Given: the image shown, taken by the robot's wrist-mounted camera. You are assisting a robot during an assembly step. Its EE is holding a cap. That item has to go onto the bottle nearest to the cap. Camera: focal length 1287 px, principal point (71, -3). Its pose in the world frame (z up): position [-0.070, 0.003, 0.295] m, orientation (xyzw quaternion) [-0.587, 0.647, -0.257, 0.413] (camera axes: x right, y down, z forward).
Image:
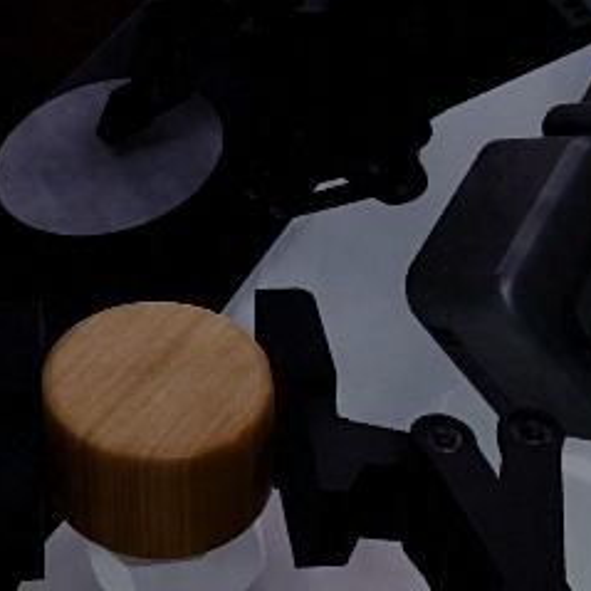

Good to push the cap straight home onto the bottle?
Not yet. Tilt the cap's tail end 12° to the left and 6° toward the viewer, pivoting on its bottom. Then guide it straight on.

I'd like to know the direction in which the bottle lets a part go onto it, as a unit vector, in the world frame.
[0.00, 0.00, -1.00]

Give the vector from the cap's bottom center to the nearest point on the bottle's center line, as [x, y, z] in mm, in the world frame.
[0.2, 0.3, 0.0]

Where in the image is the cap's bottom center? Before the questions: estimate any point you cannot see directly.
(159, 470)

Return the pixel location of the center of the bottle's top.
(161, 485)

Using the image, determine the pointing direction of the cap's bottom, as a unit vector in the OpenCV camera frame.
[0.05, 0.91, 0.41]

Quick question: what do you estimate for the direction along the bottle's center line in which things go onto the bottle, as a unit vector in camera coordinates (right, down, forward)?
[0.23, 0.82, 0.53]

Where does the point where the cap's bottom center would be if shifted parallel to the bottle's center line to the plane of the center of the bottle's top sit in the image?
(164, 486)

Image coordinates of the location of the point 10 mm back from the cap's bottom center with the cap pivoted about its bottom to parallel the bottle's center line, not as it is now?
(143, 421)

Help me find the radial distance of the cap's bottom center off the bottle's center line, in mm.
0.4
